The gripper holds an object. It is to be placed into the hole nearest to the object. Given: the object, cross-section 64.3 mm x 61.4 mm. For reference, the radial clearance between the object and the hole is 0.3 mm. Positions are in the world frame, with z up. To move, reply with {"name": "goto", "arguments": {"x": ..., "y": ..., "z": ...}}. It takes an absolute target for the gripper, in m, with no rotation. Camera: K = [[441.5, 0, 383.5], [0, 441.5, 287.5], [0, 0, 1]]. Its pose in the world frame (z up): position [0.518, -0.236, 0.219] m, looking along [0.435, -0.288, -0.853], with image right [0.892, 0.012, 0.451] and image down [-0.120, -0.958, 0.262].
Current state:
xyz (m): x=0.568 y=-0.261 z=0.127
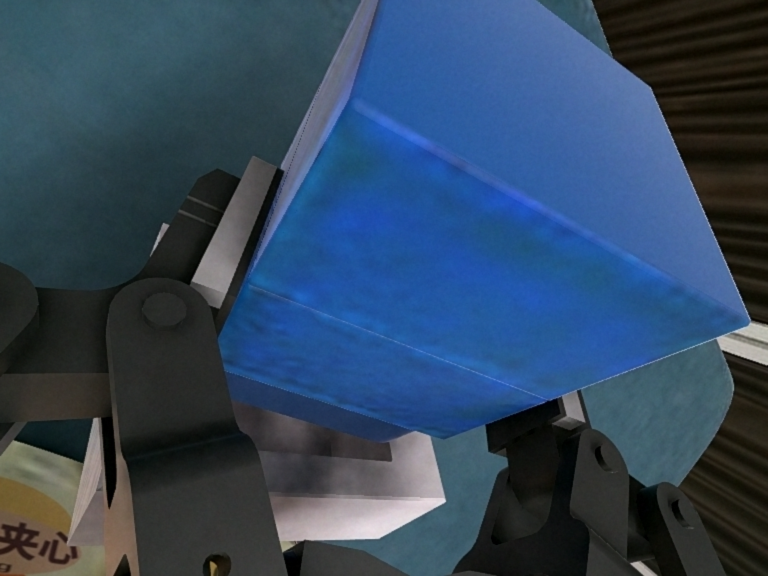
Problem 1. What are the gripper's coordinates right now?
x=0.568 y=-0.261 z=0.127

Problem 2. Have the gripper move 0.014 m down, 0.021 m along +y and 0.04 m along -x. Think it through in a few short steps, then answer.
Now at x=0.568 y=-0.261 z=0.127
Move by x=-0.040 y=0.021 z=-0.014
x: 0.568 - 0.040 = 0.528
y: -0.261 + 0.021 = -0.240
z: 0.127 - 0.014 = 0.113
=> {"name": "goto", "arguments": {"x": 0.528, "y": -0.240, "z": 0.113}}

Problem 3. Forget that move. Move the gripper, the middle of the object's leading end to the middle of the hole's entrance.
{"name": "goto", "arguments": {"x": 0.561, "y": -0.276, "z": 0.117}}
